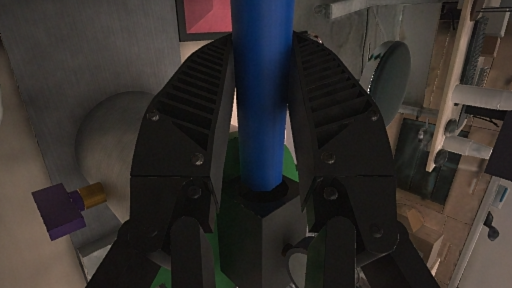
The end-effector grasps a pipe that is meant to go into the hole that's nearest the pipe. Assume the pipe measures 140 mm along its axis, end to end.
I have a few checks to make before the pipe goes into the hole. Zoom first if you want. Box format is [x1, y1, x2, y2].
[160, 38, 410, 288]
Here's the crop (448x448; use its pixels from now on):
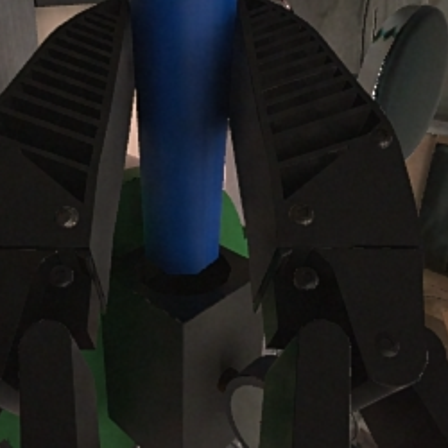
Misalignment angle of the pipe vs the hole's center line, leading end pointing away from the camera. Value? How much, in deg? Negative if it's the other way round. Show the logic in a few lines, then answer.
If it were straight, the pipe would be seen about 59° from end-on
It's seen about 44° from end-on
Its back end leans 59 - 44 = 15° closer to the camera, so its leading end points farther from the camera
=> +15
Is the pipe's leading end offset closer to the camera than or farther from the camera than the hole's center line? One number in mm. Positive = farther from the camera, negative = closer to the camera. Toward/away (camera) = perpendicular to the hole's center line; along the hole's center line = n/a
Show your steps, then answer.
Leading end at [181, 249], hole at [183, 267]
Gap along the axis ≈ 5.0 mm
Pushed straight in, it lands at [181, 263]
Its miss has a component of 4.5 px farther from the camera
Scale that way ≈ 1.76 px/mm
Offset = 4.5 / 1.76 = 2.6 mm
=> +2.6
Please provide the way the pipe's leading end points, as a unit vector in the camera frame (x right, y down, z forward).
[0.01, 0.77, 0.63]
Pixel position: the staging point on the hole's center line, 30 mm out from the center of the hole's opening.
[184, 178]
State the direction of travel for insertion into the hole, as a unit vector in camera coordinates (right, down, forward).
[0.00, 0.91, 0.41]
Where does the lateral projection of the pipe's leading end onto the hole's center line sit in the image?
[183, 253]
